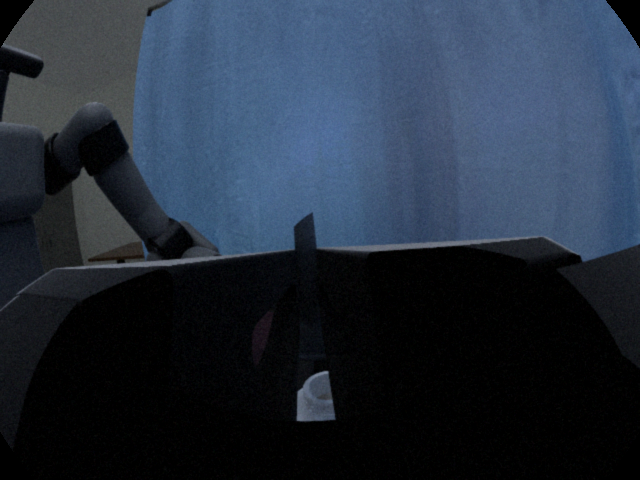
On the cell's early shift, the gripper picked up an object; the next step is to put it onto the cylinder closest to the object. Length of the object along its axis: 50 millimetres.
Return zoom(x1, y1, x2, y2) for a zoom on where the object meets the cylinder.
zoom(120, 110, 490, 480)
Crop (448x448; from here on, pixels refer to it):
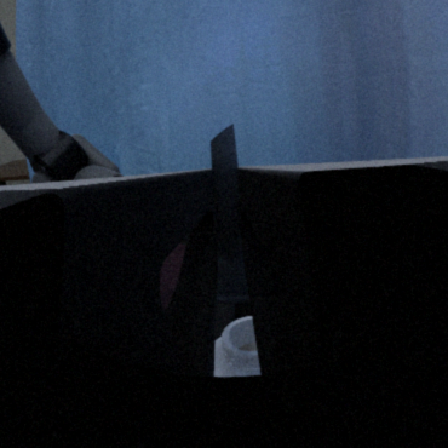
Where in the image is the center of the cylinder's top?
(252, 334)
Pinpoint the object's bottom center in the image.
(234, 283)
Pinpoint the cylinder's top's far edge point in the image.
(250, 314)
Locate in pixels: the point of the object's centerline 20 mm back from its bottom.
(229, 226)
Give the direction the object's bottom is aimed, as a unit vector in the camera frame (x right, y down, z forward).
[0.06, 0.98, 0.18]
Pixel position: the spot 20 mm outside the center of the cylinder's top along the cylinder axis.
(249, 295)
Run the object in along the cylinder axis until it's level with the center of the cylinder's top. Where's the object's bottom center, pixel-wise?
(241, 350)
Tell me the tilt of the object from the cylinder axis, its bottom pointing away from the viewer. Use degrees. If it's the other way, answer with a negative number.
-1
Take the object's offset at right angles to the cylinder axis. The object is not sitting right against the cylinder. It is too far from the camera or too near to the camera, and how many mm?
Too near to the camera, by 8.6 mm.
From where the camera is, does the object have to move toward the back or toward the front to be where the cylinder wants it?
back
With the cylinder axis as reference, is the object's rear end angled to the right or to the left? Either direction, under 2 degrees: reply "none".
none
